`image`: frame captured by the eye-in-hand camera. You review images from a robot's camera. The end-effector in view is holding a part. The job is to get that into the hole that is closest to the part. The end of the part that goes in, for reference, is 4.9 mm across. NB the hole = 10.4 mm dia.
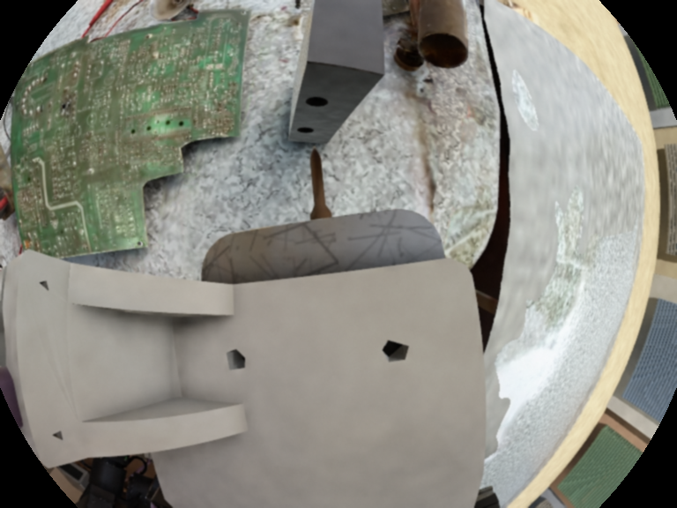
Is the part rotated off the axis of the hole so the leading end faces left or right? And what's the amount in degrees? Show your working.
Leading end at (314, 143)
20 mm back along its center line: (318, 187)
If it were straight, that would be at (311, 187)
The difference has a component of 6.3 px right
At about 2.28 px/mm, that's 6.3 / 2.28 = 2.8 mm
Its rear end leans asin(2.8 / 20) = 8° that way, so its leading end points left
Answer: Left, 8°

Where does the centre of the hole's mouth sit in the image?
(316, 101)

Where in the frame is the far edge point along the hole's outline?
(316, 106)

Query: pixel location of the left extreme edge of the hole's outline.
(305, 101)

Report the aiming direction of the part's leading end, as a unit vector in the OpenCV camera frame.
[-0.10, -0.98, -0.14]

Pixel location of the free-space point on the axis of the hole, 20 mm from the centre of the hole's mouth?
(314, 140)

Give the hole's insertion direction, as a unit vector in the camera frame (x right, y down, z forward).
[0.04, -0.99, -0.15]

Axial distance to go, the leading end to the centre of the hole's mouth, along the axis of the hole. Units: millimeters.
21.5 mm

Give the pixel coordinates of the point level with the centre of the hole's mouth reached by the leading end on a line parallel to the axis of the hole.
(316, 101)
